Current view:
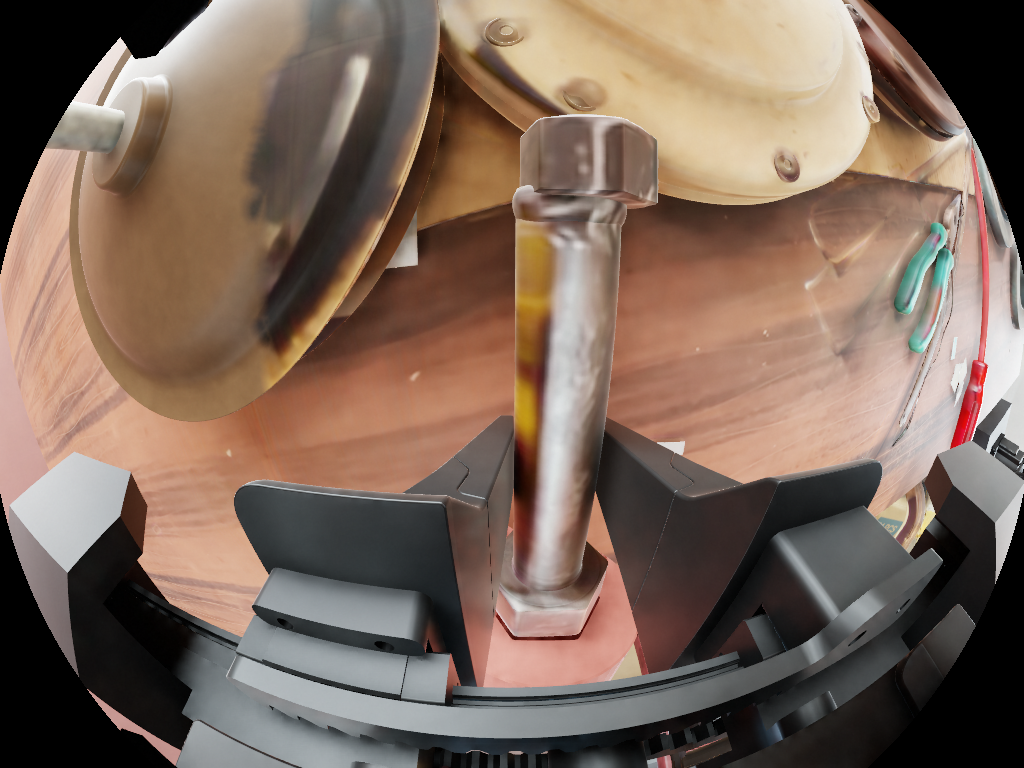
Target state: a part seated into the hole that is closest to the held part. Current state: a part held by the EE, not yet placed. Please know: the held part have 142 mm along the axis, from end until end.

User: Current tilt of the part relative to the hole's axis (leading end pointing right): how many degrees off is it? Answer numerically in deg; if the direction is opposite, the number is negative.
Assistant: +3

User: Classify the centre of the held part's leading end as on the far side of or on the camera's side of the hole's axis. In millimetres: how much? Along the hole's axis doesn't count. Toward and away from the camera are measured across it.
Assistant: 0 mm

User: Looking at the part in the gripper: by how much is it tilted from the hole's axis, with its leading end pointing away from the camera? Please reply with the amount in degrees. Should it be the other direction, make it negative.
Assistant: +4

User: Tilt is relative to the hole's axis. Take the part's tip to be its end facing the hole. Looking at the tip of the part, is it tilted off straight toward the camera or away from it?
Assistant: Away
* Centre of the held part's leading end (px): (543, 595)
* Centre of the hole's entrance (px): (542, 598)
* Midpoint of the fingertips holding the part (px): (544, 431)
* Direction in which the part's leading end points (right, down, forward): [0.00, 0.93, 0.37]
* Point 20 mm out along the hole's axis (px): (549, 563)
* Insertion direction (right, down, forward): [-0.07, 0.95, 0.31]
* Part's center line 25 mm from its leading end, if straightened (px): (552, 549)
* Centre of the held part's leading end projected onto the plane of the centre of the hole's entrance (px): (542, 598)
